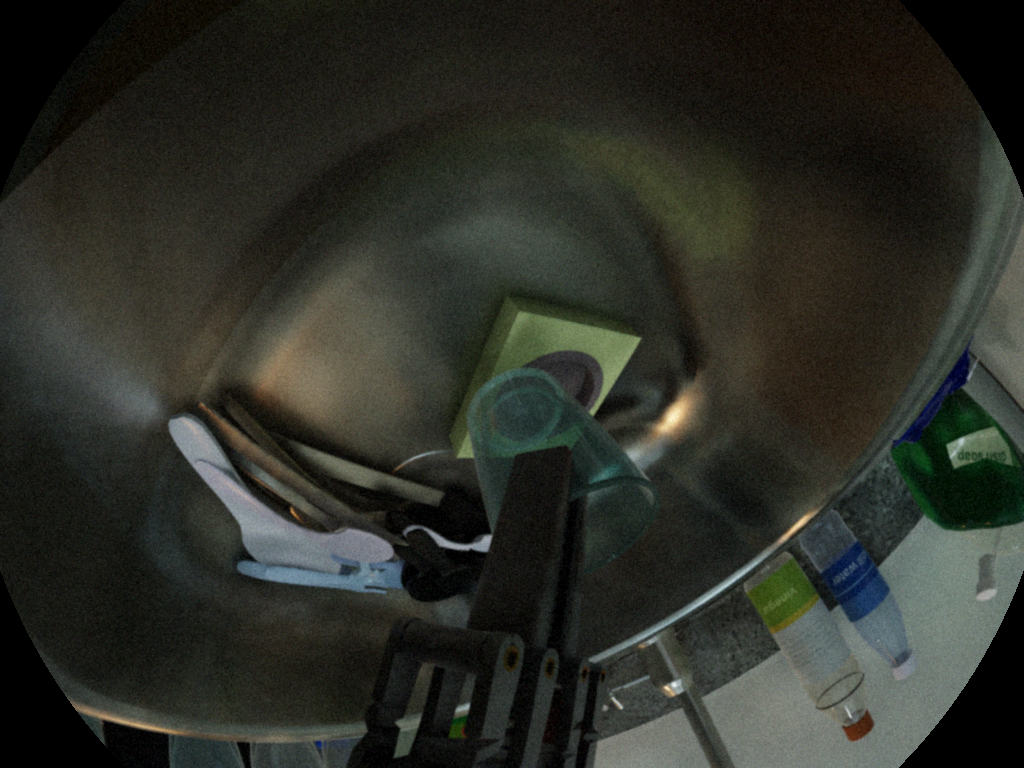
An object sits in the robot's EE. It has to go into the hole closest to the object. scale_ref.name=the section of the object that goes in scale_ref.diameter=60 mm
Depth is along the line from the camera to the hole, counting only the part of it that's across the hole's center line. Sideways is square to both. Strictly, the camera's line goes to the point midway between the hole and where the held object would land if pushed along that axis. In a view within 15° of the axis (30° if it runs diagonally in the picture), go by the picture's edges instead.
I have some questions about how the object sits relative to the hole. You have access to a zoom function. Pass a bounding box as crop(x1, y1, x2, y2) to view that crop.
crop(390, 300, 660, 570)
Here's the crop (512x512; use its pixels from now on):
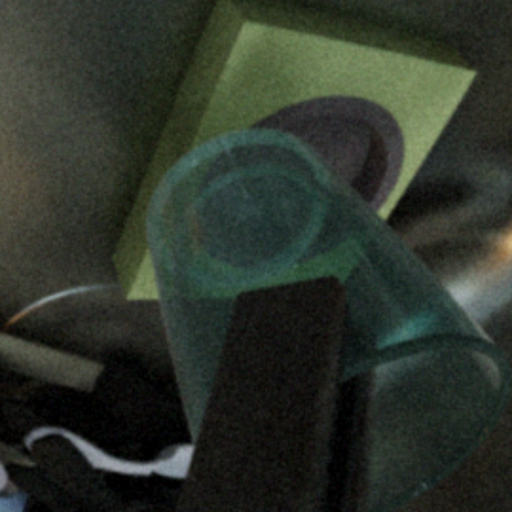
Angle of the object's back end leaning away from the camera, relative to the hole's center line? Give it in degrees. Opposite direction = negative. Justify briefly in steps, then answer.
If it were straight, the object would be seen about 50° from end-on
It's seen about 42° from end-on
Its back end leans 50 - 42 = 8° toward the camera, so its leading end points away from the camera
Final answer: -8
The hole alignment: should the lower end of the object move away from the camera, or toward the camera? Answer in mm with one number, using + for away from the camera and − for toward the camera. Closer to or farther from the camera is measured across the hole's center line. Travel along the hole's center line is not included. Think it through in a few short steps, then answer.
Leading end at (238,208), hole at (303,190)
Gap along the axis ≈ 5.9 mm
Pushed straight in, it lands at (232,195)
Its miss has a component of 31.4 px toward the camera
Scale that way ≈ 2.05 px/mm
Offset = 31.4 / 2.05 = 15.3 mm
Final answer: 15.3
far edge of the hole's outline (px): (328,239)
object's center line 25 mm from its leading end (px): (267,261)
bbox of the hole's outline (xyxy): [213, 113, 387, 257]
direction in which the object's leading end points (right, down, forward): [-0.30, -0.54, 0.79]
